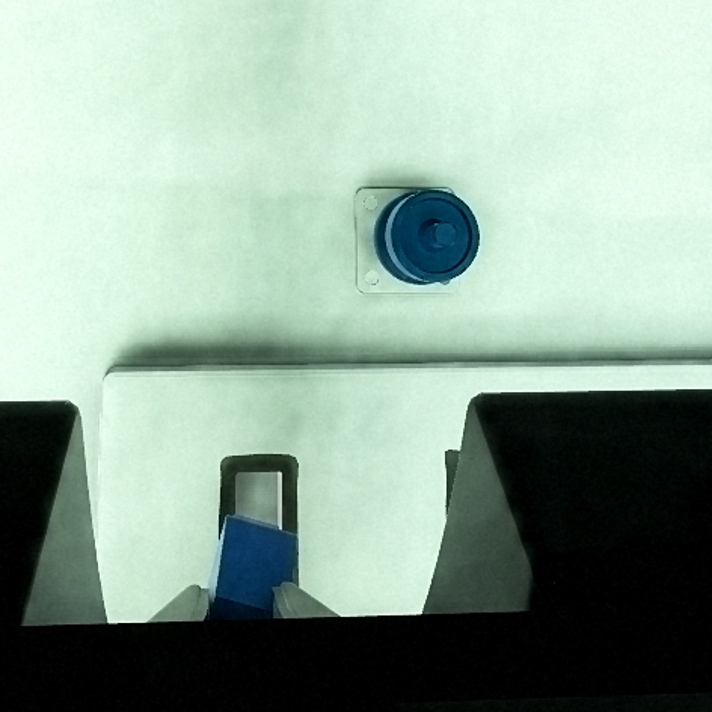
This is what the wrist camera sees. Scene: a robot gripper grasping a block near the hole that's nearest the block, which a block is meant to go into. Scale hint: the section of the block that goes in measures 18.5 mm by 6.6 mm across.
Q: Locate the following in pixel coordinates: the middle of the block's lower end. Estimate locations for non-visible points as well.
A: (237, 590)

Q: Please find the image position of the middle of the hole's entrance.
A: (258, 539)

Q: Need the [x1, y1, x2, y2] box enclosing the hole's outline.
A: [233, 471, 283, 609]

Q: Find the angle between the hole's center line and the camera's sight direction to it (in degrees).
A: 12°

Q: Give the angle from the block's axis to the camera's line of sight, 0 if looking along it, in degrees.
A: 14°

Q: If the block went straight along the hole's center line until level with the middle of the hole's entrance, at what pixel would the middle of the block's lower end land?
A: (233, 556)

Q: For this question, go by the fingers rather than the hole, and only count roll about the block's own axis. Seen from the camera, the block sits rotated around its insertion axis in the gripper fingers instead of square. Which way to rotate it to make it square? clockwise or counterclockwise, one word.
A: counterclockwise

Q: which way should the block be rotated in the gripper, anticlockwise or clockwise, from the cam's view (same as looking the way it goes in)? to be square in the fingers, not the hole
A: anticlockwise

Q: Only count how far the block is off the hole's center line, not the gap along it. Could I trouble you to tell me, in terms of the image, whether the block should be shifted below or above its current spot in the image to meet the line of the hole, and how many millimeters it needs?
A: Above, 2.3 mm

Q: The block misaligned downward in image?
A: Yes

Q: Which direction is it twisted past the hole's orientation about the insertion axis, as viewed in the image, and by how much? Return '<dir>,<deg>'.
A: clockwise,15

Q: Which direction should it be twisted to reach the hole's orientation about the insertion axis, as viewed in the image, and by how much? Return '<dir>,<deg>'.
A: counterclockwise,15

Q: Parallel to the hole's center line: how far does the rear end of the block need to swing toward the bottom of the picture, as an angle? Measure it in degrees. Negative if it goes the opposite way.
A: 0

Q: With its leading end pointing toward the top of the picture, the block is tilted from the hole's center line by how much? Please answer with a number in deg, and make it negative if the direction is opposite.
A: 0

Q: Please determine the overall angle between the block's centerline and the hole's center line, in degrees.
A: 1°

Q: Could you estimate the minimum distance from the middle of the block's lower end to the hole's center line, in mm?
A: 4.5 mm
